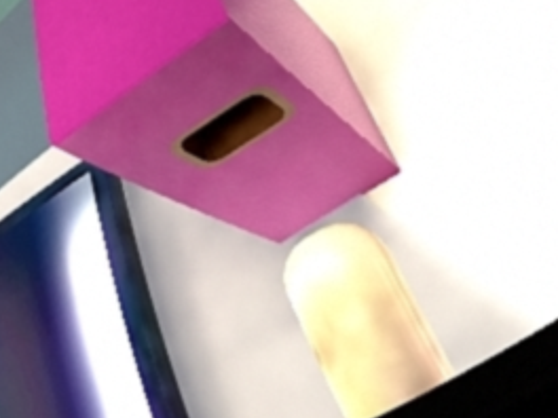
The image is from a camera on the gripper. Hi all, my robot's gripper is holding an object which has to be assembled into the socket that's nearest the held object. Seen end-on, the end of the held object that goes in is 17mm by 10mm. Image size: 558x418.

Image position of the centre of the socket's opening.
(233, 129)
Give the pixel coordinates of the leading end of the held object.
(322, 235)
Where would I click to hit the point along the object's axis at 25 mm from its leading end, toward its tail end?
(389, 374)
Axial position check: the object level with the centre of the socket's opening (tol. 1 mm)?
no
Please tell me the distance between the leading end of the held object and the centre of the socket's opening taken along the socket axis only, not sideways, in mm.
28.0 mm
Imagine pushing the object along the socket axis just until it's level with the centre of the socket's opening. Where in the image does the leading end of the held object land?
(265, 103)
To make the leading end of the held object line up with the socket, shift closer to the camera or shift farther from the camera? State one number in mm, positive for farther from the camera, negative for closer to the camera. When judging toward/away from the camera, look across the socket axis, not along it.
+4.2
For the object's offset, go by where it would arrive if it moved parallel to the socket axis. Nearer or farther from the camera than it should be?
nearer
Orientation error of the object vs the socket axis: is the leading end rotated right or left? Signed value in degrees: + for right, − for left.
-1
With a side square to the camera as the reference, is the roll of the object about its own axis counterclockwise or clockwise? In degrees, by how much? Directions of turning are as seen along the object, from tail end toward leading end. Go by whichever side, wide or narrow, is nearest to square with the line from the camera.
counterclockwise, 13°
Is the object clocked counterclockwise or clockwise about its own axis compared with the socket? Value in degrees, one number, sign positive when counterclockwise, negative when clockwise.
-5
